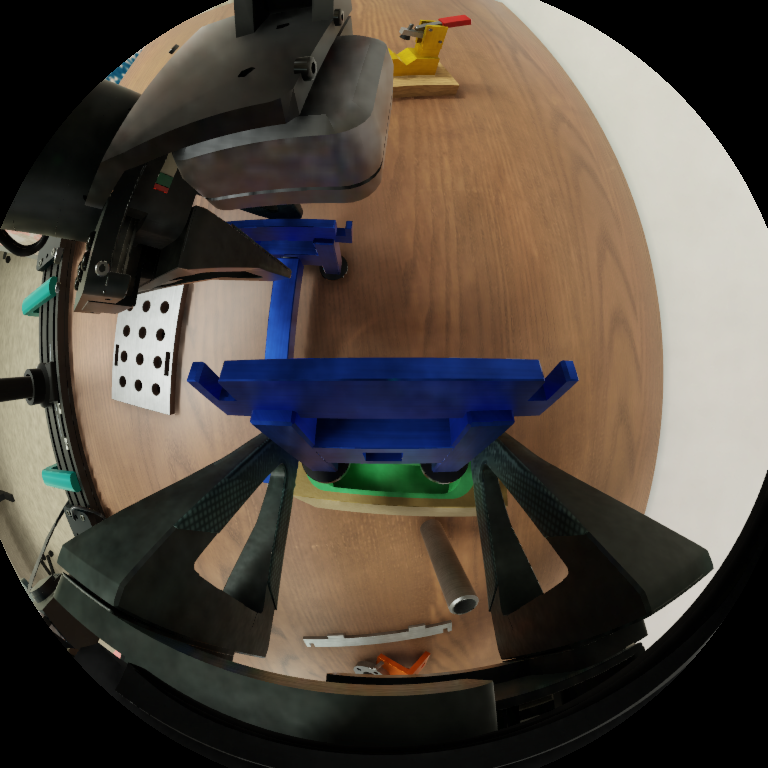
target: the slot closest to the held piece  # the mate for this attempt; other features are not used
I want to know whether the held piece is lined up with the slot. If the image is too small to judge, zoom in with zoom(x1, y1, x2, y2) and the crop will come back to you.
zoom(290, 300, 540, 550)
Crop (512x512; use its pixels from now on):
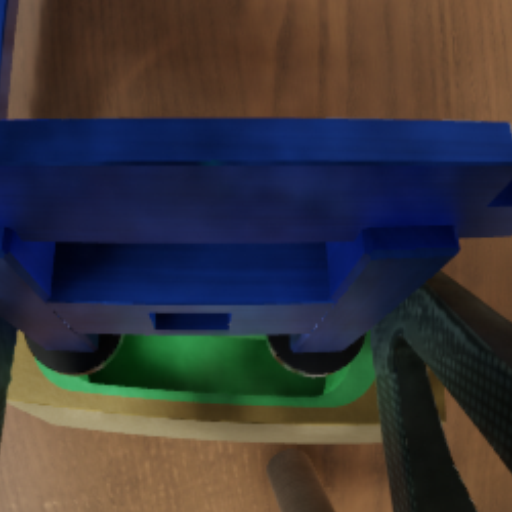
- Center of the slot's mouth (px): (205, 345)
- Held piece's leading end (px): (194, 329)
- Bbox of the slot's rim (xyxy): [59, 294, 352, 396]
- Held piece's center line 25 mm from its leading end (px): (192, 300)
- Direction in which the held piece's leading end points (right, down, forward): [0.02, 0.46, 0.89]
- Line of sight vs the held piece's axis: 12°
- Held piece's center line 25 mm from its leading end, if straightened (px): (190, 291)
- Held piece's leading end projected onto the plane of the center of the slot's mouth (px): (197, 356)
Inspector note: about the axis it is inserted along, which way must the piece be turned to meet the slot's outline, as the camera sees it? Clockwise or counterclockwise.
clockwise
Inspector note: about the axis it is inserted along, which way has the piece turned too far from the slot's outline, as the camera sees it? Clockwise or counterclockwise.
counterclockwise
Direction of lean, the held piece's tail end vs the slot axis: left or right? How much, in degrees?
1° right
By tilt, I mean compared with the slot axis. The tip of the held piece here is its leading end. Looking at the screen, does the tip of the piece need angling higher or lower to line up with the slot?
Lower
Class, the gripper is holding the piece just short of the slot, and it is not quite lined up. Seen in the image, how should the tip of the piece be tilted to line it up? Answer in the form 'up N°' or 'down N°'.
down 4°
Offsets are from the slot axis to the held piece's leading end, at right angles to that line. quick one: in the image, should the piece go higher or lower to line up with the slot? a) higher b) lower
a
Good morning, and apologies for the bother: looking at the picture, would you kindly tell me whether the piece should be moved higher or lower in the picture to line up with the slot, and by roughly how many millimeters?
Higher, by 2.9 mm
